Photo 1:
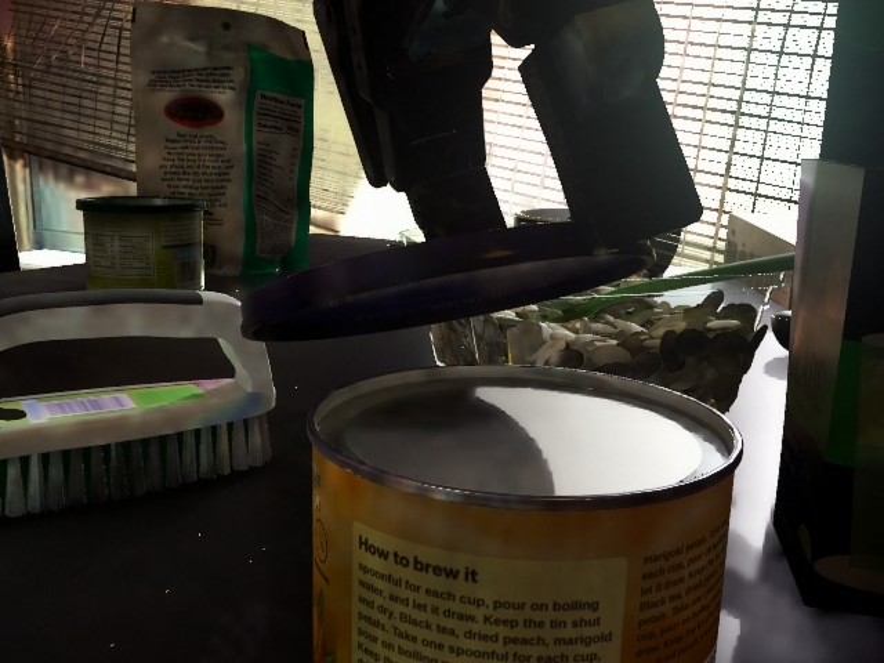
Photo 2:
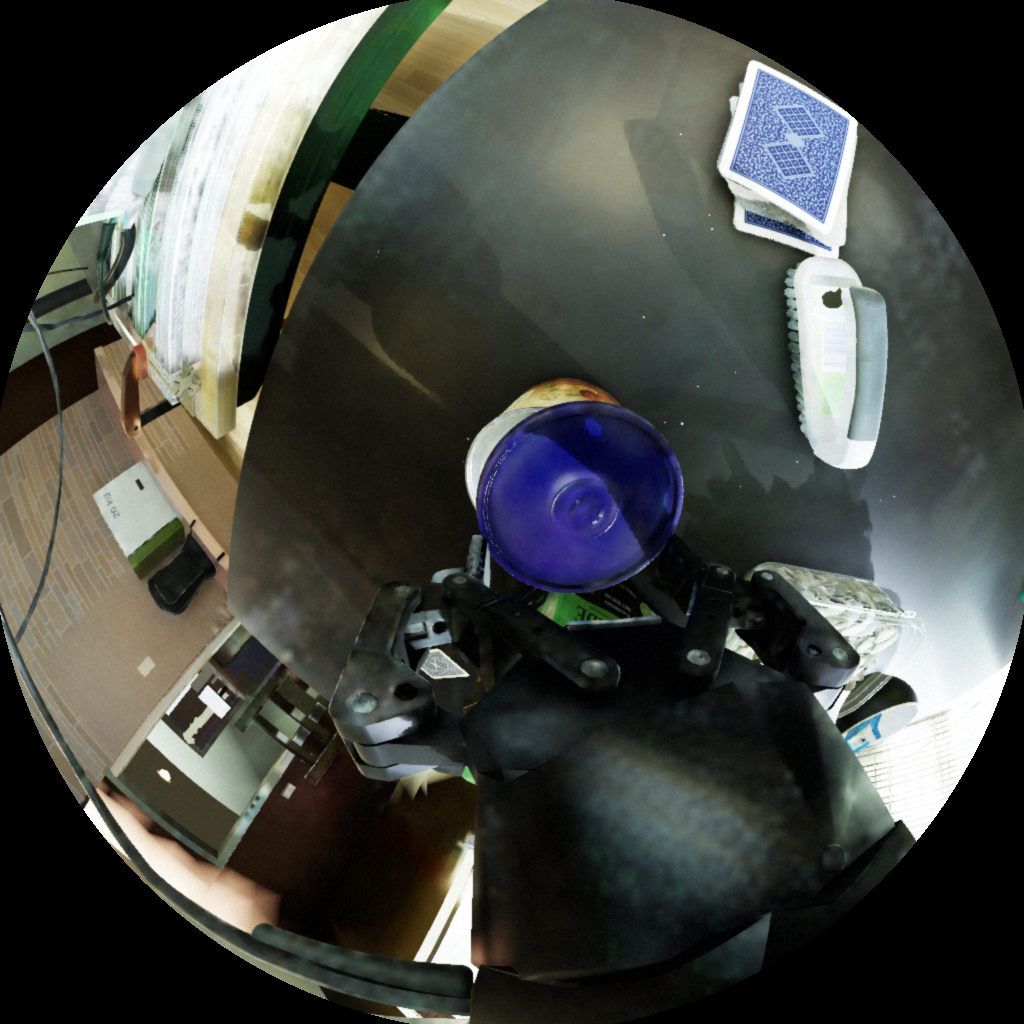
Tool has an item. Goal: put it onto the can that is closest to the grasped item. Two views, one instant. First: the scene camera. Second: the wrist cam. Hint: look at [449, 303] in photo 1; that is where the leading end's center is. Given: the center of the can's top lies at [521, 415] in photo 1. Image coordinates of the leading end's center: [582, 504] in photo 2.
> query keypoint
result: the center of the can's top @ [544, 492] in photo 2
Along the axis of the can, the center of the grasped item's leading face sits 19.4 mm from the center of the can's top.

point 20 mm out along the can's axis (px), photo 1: [526, 319]
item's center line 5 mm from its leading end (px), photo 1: [445, 281]
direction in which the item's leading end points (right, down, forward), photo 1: [0.18, 0.98, -0.08]
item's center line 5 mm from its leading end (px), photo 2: [584, 510]
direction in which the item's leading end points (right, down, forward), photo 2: [-0.01, -0.48, 0.88]
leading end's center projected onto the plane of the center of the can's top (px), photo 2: [588, 482]
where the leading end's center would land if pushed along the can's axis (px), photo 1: [447, 389]
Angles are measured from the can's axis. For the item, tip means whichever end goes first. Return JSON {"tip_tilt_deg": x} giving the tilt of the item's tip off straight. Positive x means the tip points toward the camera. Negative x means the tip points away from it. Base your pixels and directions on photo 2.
{"tip_tilt_deg": -12}
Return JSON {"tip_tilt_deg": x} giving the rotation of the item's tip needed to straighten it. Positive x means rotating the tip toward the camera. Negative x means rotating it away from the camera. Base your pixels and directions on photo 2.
{"tip_tilt_deg": 12}
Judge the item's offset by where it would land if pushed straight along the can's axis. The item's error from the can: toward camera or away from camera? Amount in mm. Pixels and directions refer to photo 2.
Toward camera, 14 mm.
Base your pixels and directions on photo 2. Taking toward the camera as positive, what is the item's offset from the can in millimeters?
14 mm
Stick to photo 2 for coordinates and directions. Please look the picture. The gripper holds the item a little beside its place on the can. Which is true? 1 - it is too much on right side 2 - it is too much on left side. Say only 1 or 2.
1
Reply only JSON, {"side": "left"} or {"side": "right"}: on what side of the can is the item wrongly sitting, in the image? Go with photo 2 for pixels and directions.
{"side": "right"}
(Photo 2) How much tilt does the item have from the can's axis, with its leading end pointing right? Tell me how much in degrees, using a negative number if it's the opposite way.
-17
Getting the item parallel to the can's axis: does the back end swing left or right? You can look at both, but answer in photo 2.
left
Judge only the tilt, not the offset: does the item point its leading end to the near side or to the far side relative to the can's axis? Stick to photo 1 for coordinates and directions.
near side
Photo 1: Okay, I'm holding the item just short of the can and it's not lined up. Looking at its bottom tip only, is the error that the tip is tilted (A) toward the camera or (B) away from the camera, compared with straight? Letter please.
A
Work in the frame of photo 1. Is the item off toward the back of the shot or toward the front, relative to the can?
Toward the back
